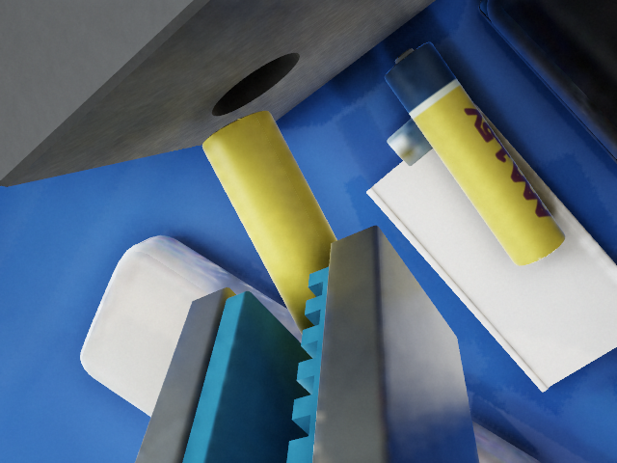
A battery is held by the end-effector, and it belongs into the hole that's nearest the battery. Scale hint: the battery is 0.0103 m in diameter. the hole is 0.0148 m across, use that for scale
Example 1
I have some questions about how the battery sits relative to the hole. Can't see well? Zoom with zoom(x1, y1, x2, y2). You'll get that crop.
zoom(90, 0, 450, 360)
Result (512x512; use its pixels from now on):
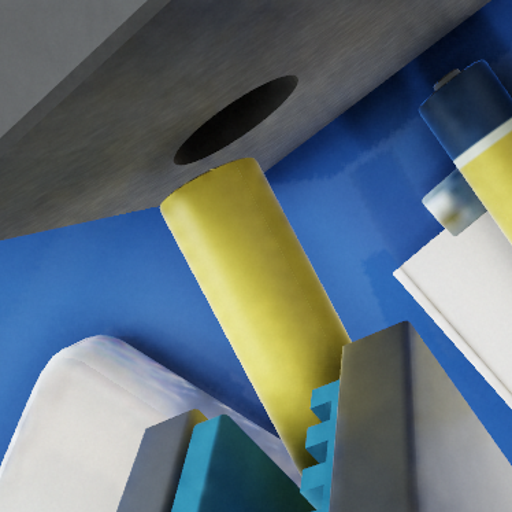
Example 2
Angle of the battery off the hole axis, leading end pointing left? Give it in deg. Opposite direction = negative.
-6
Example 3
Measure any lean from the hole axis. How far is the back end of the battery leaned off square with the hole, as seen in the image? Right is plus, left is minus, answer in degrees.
-6°
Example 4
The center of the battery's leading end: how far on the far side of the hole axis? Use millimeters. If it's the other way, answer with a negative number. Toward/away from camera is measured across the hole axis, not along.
-4.2
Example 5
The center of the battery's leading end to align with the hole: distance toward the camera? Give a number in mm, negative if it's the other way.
-4.2
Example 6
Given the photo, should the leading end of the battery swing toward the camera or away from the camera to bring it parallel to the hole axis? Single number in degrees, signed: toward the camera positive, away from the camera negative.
+1
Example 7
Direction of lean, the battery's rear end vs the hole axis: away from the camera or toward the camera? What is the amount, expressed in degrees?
toward, 1 degree
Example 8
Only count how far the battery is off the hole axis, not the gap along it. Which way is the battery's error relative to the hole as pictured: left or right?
Left
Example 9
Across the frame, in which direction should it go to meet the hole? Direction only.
right
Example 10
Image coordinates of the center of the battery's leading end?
[206, 181]
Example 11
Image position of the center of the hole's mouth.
[236, 121]
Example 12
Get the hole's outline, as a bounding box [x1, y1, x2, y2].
[173, 74, 298, 165]
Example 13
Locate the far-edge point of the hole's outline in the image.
[242, 135]
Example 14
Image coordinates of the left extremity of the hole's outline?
[174, 163]
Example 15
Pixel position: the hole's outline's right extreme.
[298, 79]
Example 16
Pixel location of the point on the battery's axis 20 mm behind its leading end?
[305, 368]
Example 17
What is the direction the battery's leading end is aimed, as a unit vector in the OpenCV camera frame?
[-0.47, -0.88, -0.04]
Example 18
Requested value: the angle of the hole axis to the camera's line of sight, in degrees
78 degrees
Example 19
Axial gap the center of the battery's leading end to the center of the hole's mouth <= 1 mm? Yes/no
no
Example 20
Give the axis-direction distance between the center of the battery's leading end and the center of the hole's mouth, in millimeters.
3.9 mm
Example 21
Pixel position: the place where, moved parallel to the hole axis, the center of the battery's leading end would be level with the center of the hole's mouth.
[182, 146]
